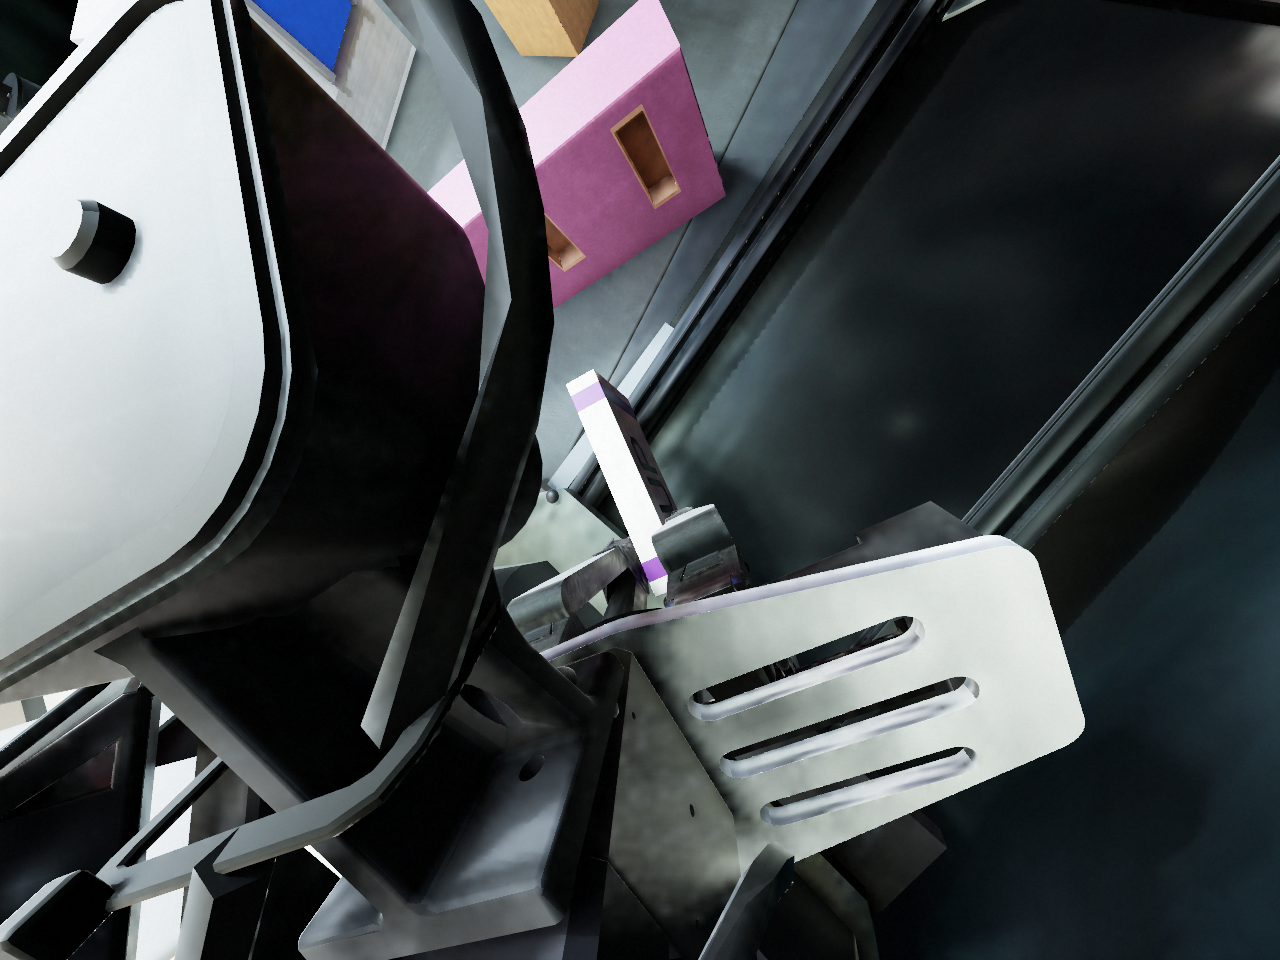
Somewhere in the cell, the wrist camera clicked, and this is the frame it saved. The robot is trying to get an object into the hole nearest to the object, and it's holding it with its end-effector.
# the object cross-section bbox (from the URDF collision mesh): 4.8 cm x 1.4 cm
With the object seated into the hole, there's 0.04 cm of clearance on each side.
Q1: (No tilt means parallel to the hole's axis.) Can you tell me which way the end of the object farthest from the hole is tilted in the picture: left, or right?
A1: Right
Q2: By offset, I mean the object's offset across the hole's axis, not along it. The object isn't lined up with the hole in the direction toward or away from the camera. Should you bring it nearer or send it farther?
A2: Farther
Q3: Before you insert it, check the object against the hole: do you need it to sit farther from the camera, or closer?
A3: Farther
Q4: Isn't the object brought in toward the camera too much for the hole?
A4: Yes
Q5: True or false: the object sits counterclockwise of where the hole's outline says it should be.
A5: False.
